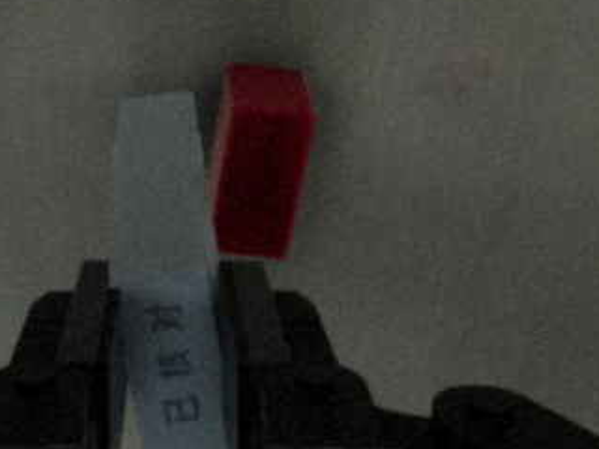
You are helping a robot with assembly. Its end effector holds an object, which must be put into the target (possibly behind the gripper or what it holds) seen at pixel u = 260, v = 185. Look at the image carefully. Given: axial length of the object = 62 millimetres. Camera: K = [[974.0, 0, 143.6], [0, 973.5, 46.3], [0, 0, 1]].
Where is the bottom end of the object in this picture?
[168, 169]
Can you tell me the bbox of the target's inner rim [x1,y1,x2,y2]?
[211, 109, 312, 257]
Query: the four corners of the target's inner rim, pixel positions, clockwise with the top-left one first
[237, 109], [312, 117], [282, 257], [211, 249]
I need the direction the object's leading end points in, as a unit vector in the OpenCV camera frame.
[0.01, -0.37, 0.93]
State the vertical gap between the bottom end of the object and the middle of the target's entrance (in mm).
3
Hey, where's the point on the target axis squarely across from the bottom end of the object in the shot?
[261, 193]
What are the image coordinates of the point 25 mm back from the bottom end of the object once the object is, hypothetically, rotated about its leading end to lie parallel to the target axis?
[168, 239]
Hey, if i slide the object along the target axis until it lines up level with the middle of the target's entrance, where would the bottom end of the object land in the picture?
[168, 162]
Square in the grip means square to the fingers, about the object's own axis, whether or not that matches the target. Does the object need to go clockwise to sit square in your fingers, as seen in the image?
Yes
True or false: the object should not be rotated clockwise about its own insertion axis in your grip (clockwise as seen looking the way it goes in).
False
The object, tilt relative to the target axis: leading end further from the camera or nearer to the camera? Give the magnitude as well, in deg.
2° further
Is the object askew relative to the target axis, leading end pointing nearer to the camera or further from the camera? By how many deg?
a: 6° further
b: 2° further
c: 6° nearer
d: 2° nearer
b
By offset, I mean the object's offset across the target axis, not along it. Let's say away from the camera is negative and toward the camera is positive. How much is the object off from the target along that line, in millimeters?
+8 mm
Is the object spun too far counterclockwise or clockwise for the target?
Counterclockwise
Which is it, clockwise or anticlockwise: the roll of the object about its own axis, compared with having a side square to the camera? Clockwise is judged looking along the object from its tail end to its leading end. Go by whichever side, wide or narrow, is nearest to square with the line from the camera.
anticlockwise
